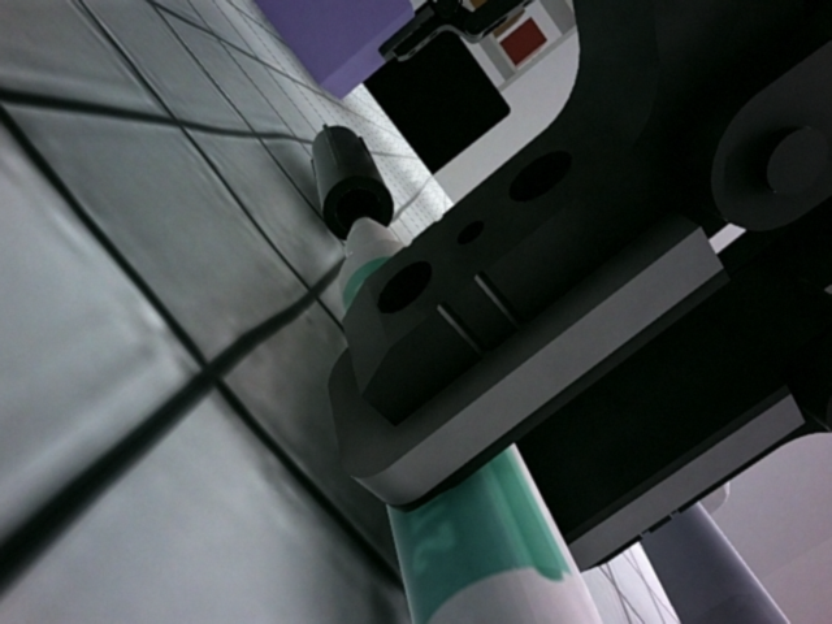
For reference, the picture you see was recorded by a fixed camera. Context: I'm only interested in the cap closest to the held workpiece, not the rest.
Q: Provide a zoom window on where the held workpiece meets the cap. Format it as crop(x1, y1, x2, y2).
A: crop(290, 180, 430, 320)
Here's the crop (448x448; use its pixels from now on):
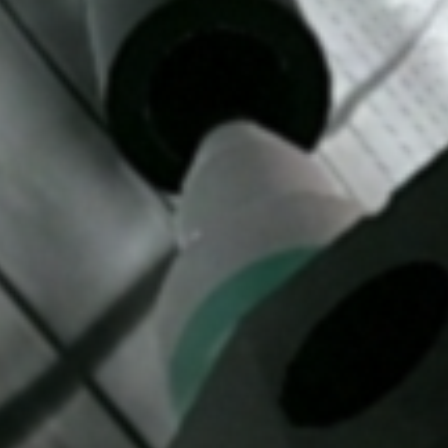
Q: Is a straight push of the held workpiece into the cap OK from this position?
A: Not yet. Swing the held workpiece's back end 3.3 degrees farther from the camera, pivoting on its leading end. Then guide it straight in.
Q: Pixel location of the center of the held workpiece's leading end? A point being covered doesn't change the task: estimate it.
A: (229, 138)
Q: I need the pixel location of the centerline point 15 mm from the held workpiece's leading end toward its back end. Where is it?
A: (262, 230)
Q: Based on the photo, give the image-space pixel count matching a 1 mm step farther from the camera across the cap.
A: 13.4
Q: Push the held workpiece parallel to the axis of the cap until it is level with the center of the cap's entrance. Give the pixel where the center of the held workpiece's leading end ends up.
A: (213, 93)
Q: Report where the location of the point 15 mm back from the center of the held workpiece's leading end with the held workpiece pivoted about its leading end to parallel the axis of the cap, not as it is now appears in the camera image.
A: (267, 242)
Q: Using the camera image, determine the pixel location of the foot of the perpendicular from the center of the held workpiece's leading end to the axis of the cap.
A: (237, 146)
